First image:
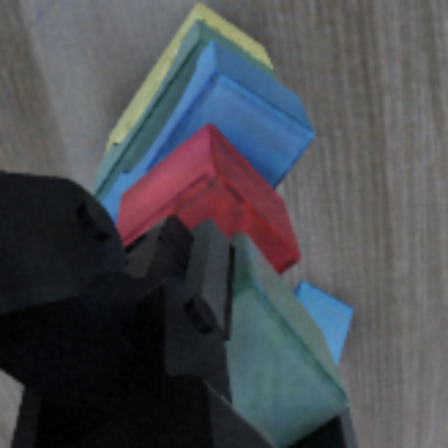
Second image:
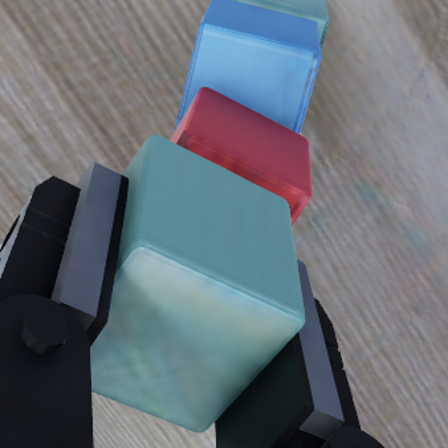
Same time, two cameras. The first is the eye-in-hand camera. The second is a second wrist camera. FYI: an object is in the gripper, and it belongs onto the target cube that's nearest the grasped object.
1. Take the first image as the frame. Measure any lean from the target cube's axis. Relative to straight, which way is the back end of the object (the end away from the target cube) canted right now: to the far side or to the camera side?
Camera side

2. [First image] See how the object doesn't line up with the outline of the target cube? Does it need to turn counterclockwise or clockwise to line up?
counterclockwise

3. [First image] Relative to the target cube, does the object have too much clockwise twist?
Yes.

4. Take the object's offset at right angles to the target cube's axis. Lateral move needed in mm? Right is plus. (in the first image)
-1.9 mm

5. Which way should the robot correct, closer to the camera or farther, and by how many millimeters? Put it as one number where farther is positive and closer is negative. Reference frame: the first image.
-8.3 mm
